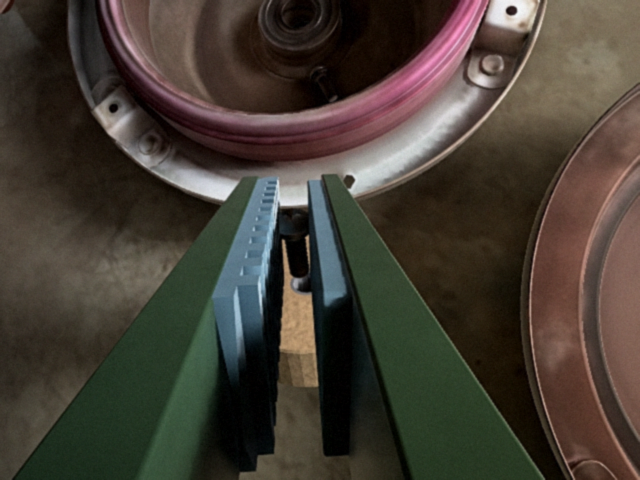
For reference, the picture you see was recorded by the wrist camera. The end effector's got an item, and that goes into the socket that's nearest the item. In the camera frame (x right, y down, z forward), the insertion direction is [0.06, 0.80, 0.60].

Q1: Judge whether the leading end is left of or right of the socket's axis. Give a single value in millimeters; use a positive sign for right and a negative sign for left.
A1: -1.6

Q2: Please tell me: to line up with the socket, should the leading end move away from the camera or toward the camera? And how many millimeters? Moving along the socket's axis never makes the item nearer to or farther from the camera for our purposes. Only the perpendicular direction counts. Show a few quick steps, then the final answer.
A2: Leading end at (299, 272), socket at (307, 282)
Gap along the axis ≈ 11.0 mm
Pushed straight in, it lands at (304, 305)
Its miss has a component of 22.1 px toward the camera
Scale that way ≈ 2.75 px/mm
Offset = 22.1 / 2.75 = 8.0 mm
Answer: Away, 8.0 mm

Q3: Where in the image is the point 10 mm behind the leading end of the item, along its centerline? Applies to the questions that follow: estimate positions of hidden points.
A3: (294, 237)

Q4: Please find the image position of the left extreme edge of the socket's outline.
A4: (293, 284)

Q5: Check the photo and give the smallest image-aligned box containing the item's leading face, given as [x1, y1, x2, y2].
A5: [290, 265, 309, 279]

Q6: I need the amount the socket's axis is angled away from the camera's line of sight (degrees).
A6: 47 degrees

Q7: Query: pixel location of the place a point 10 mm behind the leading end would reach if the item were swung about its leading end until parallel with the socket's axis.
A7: (295, 237)

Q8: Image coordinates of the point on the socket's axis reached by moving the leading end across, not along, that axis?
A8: (303, 250)

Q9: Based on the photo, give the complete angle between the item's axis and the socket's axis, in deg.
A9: 1 degree
